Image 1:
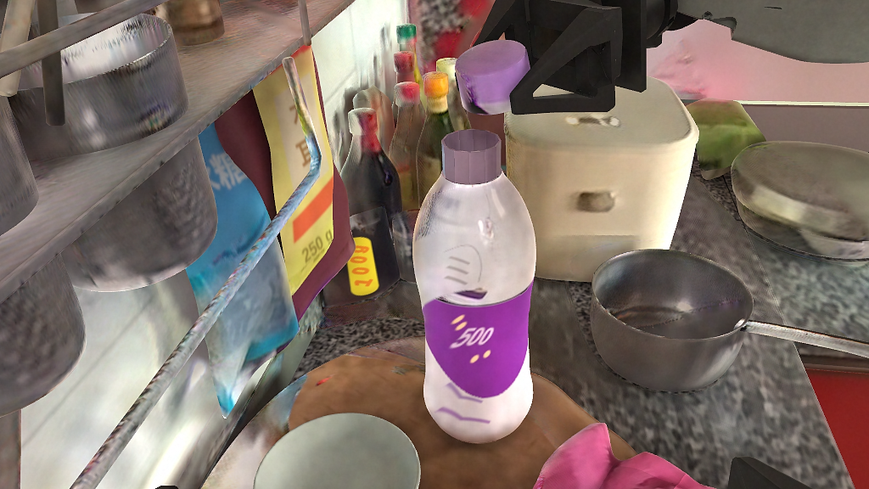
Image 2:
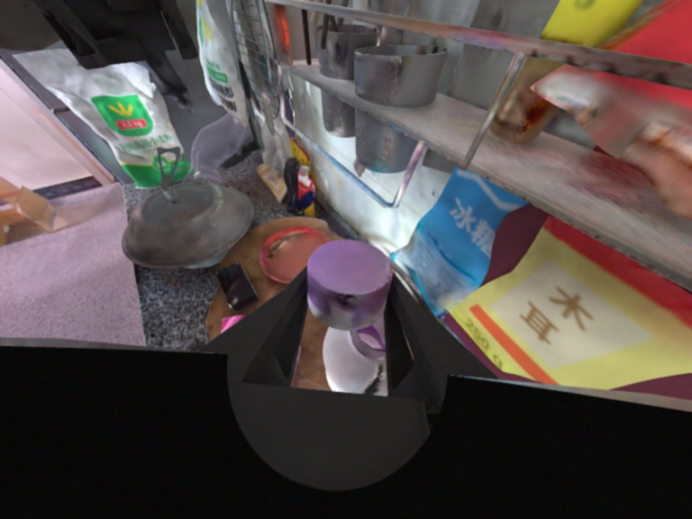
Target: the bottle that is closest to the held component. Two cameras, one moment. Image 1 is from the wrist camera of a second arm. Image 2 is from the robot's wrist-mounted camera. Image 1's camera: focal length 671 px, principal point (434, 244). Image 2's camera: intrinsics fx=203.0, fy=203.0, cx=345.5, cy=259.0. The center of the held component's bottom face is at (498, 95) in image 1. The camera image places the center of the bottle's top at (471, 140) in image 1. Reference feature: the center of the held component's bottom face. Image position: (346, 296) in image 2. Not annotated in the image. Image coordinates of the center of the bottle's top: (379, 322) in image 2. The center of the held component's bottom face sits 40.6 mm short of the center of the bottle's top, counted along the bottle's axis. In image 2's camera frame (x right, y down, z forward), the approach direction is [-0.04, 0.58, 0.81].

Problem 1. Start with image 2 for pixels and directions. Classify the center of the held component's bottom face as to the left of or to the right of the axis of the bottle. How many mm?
27.2 mm left

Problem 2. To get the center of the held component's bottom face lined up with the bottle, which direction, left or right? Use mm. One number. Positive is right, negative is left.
27.2

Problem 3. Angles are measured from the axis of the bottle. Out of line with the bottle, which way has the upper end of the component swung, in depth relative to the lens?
Away from the lens

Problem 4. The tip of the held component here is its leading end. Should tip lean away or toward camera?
away
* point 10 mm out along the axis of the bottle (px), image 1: (470, 127)
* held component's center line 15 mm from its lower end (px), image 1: (493, 74)
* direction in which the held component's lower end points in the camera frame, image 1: [0.25, 0.73, 0.64]
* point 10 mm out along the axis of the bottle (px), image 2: (382, 318)
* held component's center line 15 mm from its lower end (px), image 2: (348, 279)
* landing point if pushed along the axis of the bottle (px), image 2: (344, 318)
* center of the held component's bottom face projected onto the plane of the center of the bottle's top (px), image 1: (497, 151)
